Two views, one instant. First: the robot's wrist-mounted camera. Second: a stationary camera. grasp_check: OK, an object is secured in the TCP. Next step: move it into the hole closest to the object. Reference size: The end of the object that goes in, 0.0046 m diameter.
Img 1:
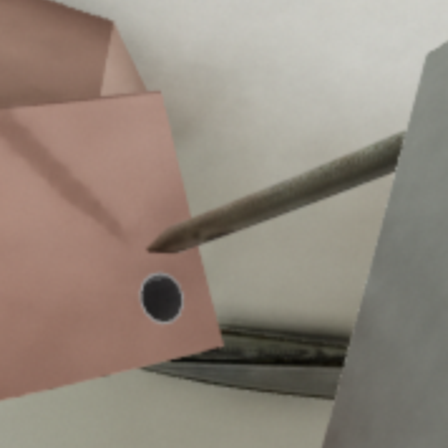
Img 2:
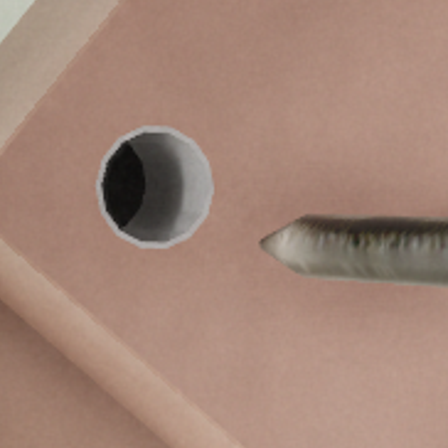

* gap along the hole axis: 2.5 mm
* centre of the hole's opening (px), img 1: (162, 298)
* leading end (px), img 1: (148, 249)
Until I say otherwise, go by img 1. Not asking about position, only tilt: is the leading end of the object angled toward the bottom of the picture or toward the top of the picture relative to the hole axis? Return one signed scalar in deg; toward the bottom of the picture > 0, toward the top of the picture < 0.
2
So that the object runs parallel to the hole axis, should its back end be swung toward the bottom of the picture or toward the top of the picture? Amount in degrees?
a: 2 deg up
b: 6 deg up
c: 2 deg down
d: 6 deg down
c
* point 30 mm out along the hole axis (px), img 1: (265, 271)
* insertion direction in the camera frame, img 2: [-0.25, -0.13, 0.96]
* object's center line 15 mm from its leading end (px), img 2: (352, 248)
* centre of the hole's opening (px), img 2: (155, 187)
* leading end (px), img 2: (265, 244)
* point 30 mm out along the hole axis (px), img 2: (302, 198)
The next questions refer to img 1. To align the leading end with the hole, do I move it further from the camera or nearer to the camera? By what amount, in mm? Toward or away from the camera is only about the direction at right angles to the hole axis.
1.3 mm further
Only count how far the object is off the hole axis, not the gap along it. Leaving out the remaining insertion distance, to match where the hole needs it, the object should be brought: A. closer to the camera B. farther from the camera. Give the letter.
B
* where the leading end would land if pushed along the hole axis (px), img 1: (141, 251)
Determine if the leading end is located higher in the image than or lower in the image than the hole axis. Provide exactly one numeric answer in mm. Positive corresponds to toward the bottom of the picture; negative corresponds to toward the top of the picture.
-8.5
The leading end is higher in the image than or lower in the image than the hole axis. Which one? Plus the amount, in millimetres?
8.5 mm higher
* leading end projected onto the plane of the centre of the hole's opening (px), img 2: (253, 242)
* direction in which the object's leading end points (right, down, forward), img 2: [-0.30, -0.11, 0.95]
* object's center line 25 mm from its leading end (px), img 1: (225, 219)
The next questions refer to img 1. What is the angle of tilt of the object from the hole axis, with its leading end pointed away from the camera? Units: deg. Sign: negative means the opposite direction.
3
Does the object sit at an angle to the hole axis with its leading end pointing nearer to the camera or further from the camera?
further
